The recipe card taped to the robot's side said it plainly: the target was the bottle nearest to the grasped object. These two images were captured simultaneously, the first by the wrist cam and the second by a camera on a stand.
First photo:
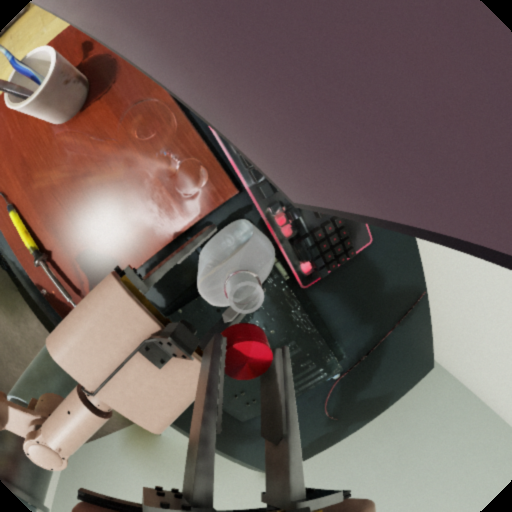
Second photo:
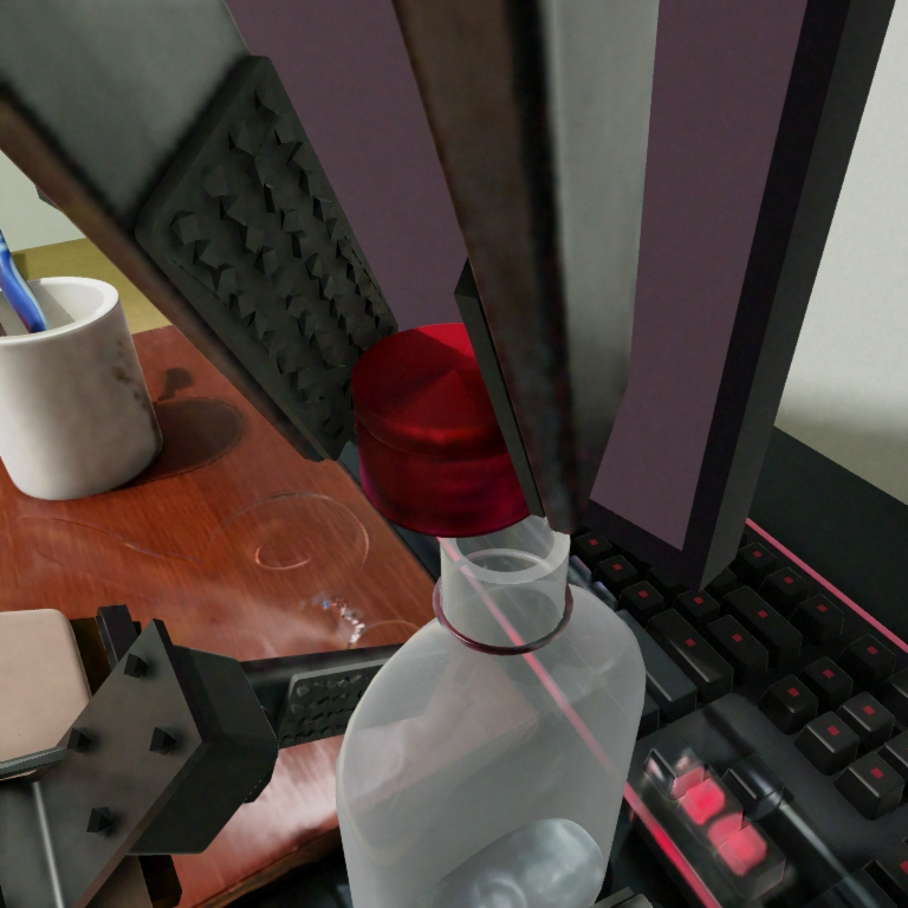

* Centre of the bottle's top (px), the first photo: [246, 298]
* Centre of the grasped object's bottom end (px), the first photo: [242, 343]
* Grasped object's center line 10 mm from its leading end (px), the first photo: [244, 353]
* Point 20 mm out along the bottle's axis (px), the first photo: [252, 312]
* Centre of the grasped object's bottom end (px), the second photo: [458, 469]
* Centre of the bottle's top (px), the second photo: [504, 536]
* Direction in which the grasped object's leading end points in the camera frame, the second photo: [0.02, 0.80, 0.60]
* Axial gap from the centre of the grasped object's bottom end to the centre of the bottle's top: 0.029 m
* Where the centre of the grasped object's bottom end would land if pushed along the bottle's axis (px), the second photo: [460, 599]
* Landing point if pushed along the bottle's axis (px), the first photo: [236, 319]

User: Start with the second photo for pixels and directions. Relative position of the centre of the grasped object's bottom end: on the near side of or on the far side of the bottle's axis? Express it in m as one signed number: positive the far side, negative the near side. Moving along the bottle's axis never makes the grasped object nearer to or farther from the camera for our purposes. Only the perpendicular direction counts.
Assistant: -0.016

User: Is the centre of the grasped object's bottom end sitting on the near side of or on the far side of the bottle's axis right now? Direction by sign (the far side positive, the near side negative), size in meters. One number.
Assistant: -0.016

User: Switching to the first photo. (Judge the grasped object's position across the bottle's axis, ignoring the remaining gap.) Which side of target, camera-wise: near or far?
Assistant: Far.

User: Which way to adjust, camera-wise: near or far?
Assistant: Near.
